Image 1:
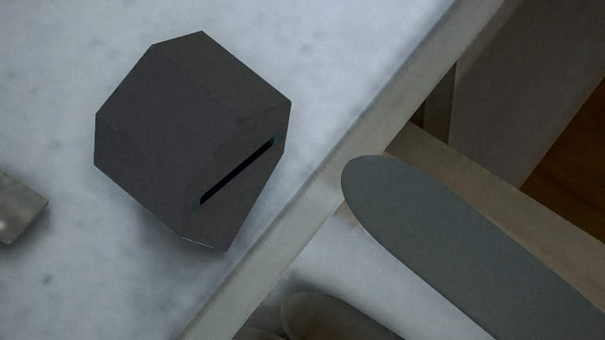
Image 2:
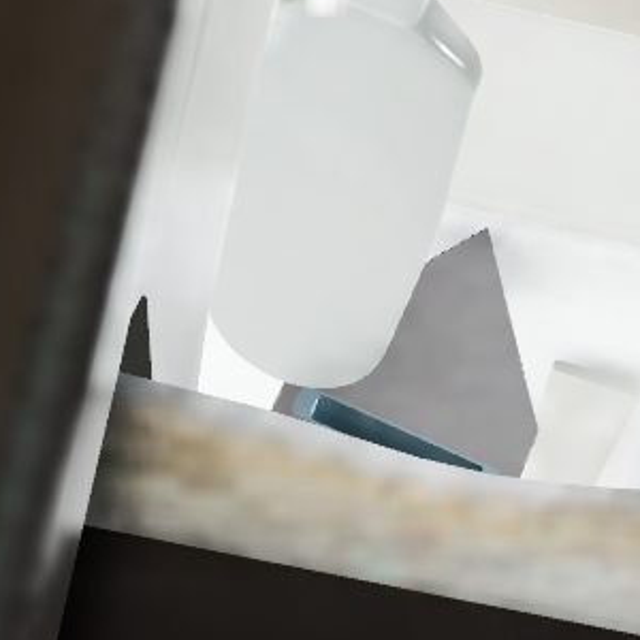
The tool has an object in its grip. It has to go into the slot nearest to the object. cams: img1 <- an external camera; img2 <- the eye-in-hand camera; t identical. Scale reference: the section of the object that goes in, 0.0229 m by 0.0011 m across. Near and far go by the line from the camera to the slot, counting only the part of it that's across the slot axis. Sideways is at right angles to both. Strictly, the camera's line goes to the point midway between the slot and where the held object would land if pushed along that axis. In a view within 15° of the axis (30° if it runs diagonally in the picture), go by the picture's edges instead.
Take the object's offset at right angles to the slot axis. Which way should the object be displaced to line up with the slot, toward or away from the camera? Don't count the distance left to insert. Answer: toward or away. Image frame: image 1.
toward
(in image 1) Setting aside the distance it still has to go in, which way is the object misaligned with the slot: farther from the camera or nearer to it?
Farther
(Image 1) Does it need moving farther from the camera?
No.
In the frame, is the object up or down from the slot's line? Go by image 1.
It's up from the line in the frame.
